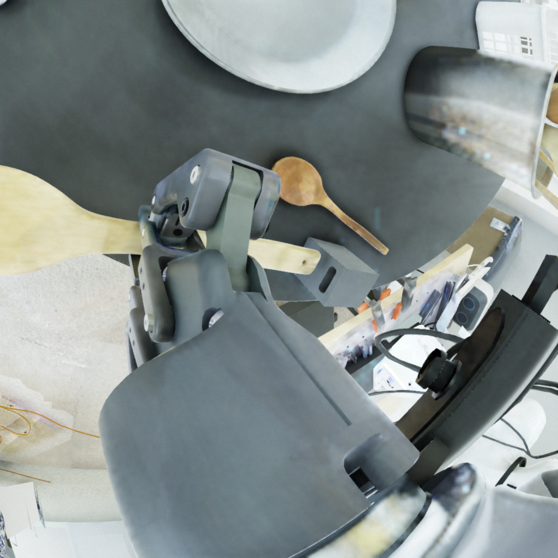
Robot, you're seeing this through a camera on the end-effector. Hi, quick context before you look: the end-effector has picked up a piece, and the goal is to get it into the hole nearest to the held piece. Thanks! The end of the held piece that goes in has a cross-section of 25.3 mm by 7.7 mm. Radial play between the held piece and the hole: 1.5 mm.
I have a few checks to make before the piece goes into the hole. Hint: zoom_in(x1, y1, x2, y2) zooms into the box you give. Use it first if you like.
zoom_in(210, 180, 360, 330)
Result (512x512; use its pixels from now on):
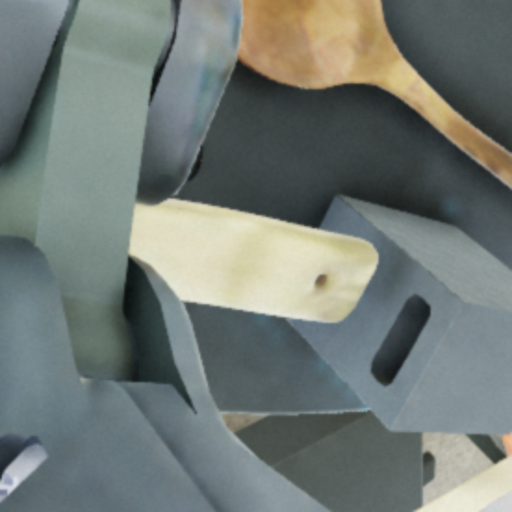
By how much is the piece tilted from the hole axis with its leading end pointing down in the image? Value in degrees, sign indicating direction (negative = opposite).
-1
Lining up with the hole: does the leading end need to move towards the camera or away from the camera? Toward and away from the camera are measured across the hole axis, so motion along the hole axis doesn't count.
towards
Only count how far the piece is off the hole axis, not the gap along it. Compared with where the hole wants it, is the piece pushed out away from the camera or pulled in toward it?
Pushed out
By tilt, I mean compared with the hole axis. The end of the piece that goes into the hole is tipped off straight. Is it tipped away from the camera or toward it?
away
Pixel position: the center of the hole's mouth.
(400, 340)
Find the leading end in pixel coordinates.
(360, 283)
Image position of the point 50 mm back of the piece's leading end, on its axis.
(224, 263)
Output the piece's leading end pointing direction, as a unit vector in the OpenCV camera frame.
[0.73, 0.05, 0.68]
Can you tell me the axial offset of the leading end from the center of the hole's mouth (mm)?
15.1 mm
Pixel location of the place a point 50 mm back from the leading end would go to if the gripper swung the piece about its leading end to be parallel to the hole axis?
(212, 257)
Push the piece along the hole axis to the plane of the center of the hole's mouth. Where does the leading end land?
(397, 290)
